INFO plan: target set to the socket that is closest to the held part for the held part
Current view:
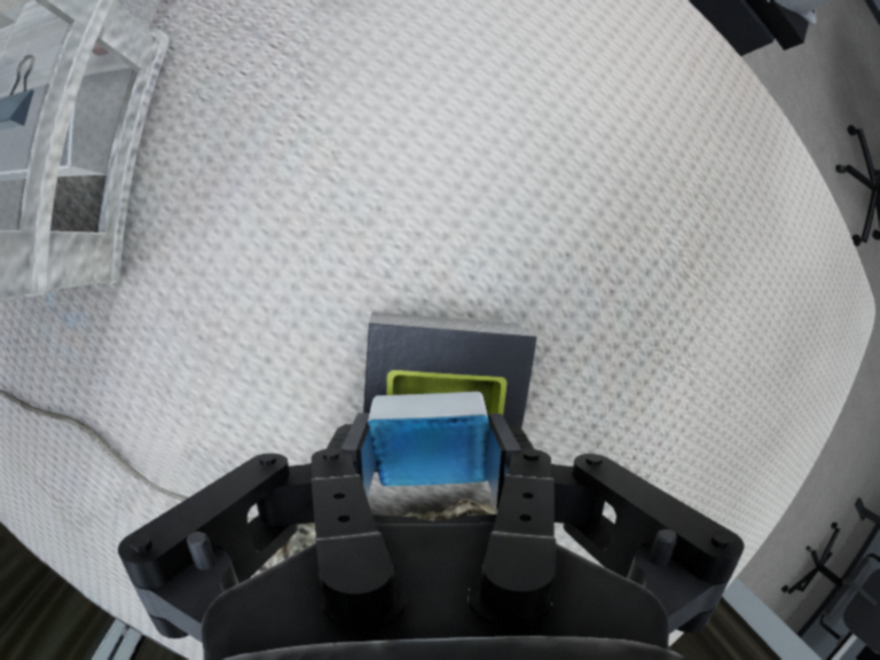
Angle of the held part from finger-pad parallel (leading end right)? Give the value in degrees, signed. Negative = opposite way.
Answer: 0
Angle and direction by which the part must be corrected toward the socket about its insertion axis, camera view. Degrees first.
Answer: 9° clockwise
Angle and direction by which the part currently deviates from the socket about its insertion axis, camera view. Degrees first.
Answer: 9° counterclockwise
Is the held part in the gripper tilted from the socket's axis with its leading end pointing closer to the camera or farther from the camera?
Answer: Closer
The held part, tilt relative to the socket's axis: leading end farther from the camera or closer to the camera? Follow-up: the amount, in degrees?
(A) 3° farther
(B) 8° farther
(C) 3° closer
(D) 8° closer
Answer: D
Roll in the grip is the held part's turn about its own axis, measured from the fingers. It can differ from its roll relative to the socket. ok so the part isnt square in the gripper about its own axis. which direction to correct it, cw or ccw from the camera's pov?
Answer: cw
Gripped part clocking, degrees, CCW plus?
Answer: +4°
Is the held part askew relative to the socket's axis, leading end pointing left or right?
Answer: Right
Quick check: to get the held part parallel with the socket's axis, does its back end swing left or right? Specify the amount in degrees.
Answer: 8° right
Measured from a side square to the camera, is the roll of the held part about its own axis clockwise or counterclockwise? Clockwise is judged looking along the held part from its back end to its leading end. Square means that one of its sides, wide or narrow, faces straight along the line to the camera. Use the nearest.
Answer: Counterclockwise
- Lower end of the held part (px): x=430, y=425
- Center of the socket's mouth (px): x=445, y=416
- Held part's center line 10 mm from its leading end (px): x=430, y=439
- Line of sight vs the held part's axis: 35°
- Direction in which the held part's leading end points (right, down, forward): [-0.03, -0.35, 0.94]
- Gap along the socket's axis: 7 mm
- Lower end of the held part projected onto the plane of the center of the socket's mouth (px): x=428, y=418
